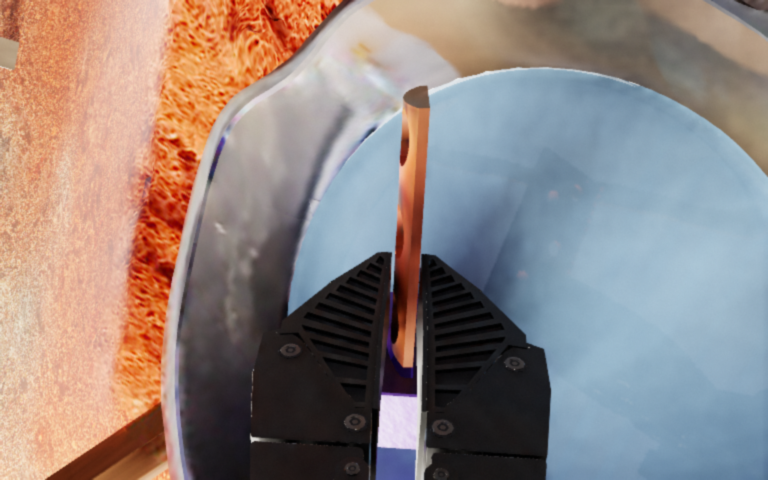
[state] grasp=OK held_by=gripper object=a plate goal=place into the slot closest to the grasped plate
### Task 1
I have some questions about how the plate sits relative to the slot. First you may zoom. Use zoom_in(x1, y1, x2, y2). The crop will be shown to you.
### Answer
zoom_in(150, 10, 610, 470)
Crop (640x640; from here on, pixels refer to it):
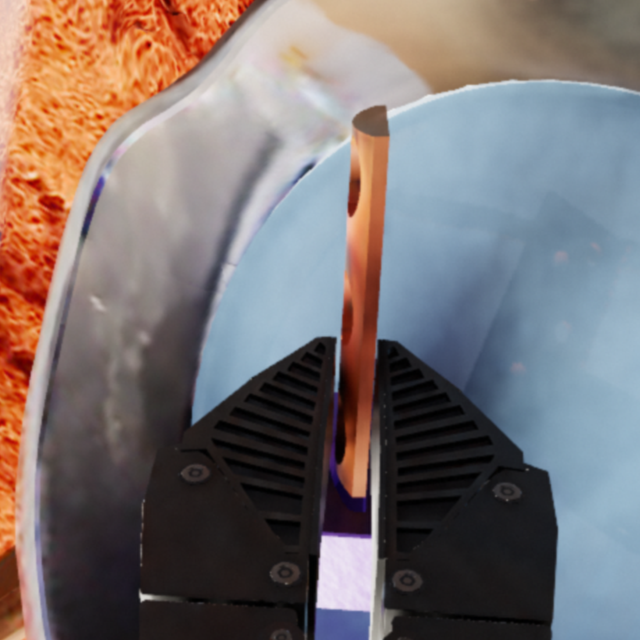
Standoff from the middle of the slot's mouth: 2.2 mm
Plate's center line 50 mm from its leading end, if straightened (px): (362,260)
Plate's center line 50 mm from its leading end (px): (360,244)
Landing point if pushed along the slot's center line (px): (349,463)
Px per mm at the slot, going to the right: 4.3
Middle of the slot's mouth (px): (348,455)
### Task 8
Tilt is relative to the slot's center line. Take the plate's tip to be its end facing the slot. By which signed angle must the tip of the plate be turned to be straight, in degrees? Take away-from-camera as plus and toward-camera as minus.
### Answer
+10.0°
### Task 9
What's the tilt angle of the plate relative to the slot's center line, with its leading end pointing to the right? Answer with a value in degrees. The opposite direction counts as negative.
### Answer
0.7
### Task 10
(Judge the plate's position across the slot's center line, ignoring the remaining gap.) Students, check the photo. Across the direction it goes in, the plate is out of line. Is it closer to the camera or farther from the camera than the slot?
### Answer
Closer
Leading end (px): (350,455)
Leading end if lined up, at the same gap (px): (348,448)
